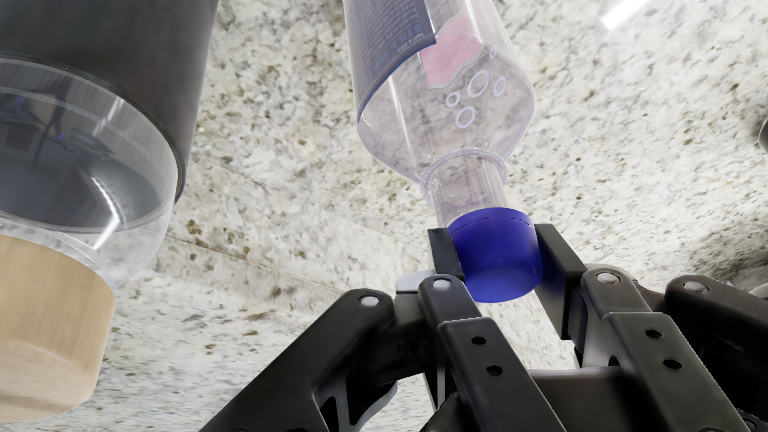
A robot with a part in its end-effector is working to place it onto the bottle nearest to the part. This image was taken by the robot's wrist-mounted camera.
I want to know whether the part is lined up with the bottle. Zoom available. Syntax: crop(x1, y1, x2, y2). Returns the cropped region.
crop(370, 160, 550, 340)
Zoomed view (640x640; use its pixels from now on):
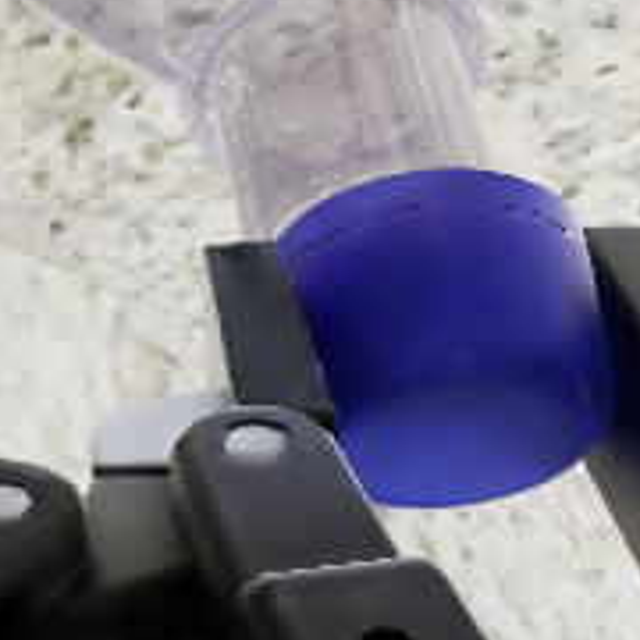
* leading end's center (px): (421, 262)
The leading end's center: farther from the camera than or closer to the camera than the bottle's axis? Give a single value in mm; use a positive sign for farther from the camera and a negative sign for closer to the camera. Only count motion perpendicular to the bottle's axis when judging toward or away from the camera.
+2
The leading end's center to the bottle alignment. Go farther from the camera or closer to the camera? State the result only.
closer
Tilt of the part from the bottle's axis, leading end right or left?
right
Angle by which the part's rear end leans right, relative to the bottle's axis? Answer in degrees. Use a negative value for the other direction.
-5
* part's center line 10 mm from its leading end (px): (437, 352)
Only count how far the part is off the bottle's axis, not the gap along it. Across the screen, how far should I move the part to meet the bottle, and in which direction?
3 mm to the left
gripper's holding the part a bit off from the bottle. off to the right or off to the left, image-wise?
to the right
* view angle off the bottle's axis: 56°
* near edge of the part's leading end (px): (396, 171)
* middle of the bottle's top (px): (378, 240)
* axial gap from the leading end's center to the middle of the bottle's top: 2 mm
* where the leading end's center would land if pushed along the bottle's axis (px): (415, 242)
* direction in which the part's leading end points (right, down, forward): [-0.02, -0.80, 0.60]
